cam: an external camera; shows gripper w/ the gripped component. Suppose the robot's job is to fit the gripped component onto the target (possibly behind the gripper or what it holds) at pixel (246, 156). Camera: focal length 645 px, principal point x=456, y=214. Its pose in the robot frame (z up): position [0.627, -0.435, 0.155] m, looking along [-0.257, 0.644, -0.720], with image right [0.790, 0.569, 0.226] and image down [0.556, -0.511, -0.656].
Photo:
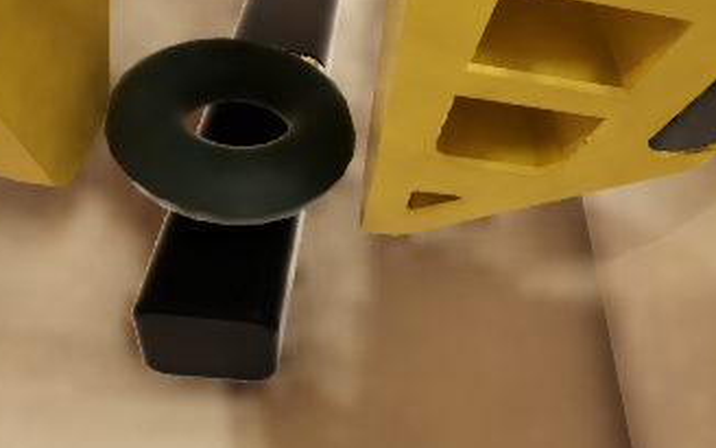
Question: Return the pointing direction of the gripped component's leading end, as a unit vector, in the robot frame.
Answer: [0.02, -0.03, -1.00]
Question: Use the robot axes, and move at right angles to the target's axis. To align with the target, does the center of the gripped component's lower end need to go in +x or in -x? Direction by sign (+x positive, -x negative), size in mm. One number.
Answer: -1.7
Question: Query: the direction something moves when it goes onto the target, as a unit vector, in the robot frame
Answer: [0.00, 0.00, -1.00]
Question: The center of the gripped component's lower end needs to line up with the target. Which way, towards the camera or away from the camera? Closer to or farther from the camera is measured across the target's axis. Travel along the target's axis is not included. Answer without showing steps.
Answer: Away
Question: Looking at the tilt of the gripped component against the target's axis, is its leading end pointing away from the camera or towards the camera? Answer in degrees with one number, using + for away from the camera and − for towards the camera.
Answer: -1.7
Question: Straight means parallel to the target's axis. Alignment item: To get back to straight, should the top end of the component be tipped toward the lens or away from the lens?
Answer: The top end should be tipped 1.7° toward the lens.
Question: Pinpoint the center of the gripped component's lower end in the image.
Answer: x=237, y=146
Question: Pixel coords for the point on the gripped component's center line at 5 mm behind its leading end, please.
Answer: x=237, y=112
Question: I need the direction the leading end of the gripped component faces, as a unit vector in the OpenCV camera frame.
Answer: [-0.23, 0.68, 0.70]
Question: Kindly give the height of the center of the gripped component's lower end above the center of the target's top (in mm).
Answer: 4.6 mm
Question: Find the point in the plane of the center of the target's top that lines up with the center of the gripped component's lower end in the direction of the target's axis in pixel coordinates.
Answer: x=238, y=174
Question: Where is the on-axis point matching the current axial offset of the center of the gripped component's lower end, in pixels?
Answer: x=246, y=128
